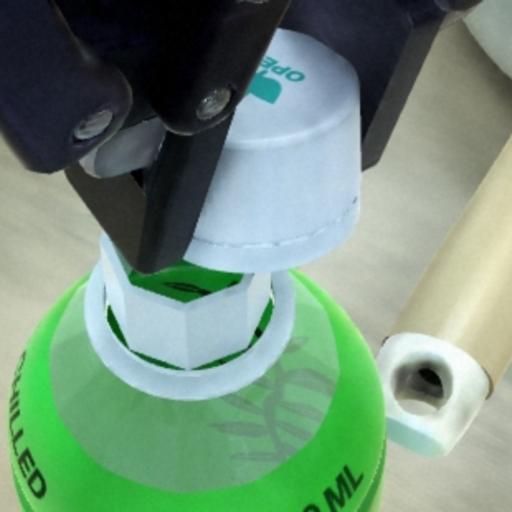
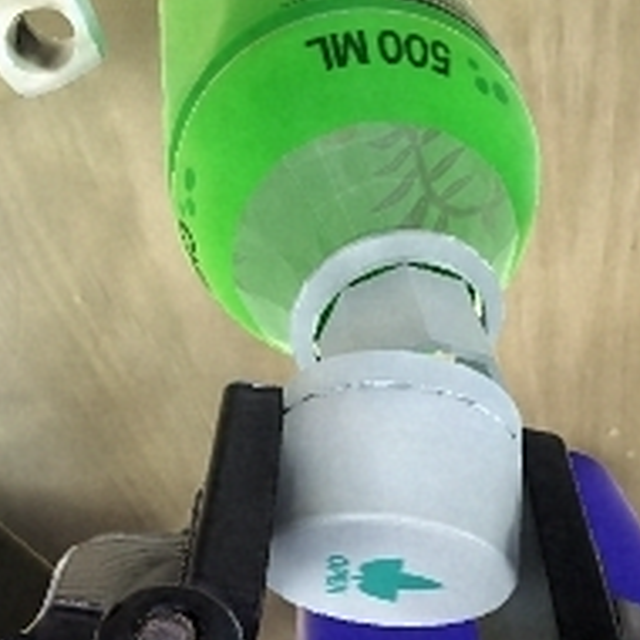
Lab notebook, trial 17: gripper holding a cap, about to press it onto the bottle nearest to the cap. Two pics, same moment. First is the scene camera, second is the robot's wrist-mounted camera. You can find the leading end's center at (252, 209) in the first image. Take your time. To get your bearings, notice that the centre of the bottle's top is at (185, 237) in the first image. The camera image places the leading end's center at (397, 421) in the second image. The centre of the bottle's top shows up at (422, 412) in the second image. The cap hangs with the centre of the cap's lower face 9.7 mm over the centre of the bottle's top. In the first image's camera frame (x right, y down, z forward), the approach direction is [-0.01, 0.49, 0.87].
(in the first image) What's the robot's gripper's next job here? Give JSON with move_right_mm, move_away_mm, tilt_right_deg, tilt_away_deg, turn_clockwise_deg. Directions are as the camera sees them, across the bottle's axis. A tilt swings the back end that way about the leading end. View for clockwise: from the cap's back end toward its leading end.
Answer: {"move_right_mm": -9.5, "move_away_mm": 1.7, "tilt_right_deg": 1, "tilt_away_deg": -21, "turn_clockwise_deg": 0}
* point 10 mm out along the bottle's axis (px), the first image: (183, 199)
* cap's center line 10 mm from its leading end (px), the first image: (250, 149)
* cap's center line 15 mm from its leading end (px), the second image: (387, 533)
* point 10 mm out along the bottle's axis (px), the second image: (438, 465)
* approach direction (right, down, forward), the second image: [-0.14, -0.68, 0.72]
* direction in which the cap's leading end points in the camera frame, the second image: [0.10, -0.85, 0.52]
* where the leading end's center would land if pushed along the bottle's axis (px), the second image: (383, 371)
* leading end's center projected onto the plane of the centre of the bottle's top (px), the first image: (252, 246)

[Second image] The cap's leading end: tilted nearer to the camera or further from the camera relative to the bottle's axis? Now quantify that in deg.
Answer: nearer, 12 degrees

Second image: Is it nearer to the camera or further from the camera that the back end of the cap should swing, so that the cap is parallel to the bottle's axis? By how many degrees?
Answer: nearer, 12 degrees
